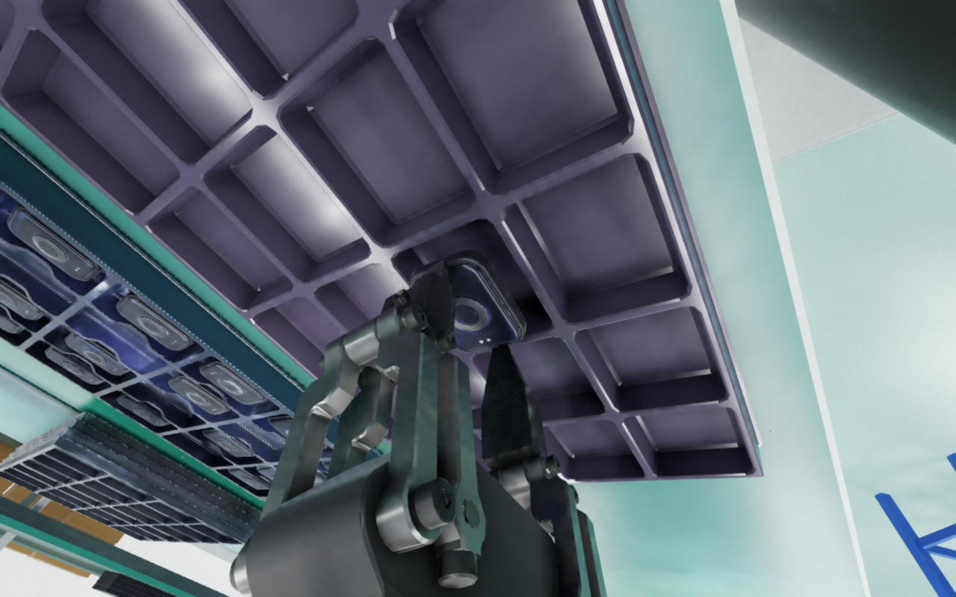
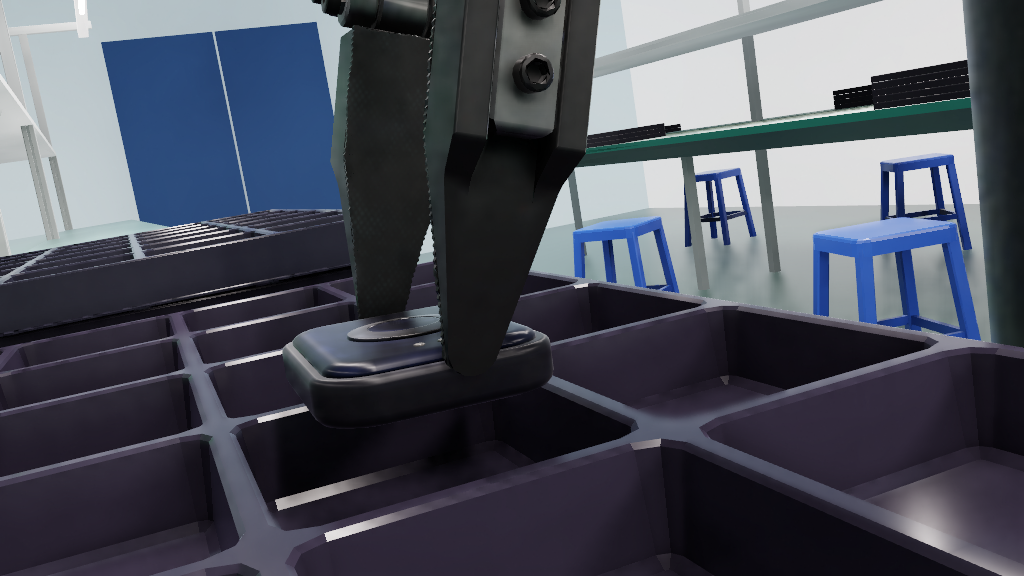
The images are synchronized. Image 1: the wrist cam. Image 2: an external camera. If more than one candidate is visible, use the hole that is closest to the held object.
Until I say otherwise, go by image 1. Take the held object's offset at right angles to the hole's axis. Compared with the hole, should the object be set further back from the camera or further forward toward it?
Further back
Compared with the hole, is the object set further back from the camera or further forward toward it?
Further forward
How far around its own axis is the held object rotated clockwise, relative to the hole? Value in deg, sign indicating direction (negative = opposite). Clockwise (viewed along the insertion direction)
1.3
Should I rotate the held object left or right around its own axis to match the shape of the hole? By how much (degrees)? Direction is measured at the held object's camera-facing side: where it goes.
left, 1.3°
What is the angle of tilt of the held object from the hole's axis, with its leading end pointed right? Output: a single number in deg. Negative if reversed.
-1.2
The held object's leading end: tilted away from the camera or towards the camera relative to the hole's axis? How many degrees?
away, 1.3°
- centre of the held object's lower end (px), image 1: (470, 299)
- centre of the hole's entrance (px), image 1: (473, 293)
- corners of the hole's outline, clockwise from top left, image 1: (386, 257), (487, 214), (557, 329), (462, 351)
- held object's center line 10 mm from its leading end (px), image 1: (465, 314)
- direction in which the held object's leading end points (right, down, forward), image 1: [0.20, -0.64, 0.74]
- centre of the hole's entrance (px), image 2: (412, 426)
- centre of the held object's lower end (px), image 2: (412, 383)
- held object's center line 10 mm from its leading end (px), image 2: (404, 327)
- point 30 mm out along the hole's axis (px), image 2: (381, 257)
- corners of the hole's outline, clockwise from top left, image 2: (228, 425), (492, 360), (650, 428), (277, 537)
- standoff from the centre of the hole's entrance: 7.1 mm
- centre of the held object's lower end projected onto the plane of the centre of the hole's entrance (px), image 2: (419, 421)
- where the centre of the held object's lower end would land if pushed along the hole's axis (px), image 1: (474, 290)
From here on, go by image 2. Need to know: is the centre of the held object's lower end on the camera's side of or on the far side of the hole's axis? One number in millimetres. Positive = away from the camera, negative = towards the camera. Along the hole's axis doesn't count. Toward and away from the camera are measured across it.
2.2
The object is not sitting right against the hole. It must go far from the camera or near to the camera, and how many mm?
Near to the camera, by 2.2 mm.
